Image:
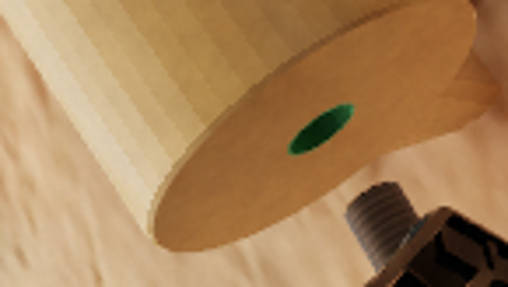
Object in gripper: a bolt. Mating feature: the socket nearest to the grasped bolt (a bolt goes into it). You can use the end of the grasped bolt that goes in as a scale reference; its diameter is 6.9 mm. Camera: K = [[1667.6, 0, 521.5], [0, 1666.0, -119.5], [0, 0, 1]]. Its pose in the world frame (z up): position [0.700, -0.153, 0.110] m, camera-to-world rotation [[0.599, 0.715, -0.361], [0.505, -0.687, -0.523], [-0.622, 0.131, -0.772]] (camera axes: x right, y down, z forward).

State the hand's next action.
Swing the bolt's rear end 5° right, pivoting on its leading end. Move the bolt 3.4 mm to the near side. Then guide it straight in.
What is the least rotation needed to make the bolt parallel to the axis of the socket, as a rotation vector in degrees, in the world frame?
[0, 4, 3]
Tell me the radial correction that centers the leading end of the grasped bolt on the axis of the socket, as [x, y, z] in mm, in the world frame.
[0.0, 2.4, 2.3]
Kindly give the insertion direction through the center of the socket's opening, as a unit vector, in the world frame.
[-1.00, 0.00, 0.00]
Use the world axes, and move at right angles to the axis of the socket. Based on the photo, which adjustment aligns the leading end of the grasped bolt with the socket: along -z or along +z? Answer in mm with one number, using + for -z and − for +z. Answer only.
-2.3
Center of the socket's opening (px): [321, 129]
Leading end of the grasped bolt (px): [369, 196]
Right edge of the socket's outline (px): [352, 107]
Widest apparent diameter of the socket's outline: 75 px
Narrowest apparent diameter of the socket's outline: 24 px
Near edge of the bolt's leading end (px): [363, 188]
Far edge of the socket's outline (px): [328, 139]
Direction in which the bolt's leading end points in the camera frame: [-0.53, -0.76, 0.38]
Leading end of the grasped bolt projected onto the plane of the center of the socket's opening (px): [327, 138]
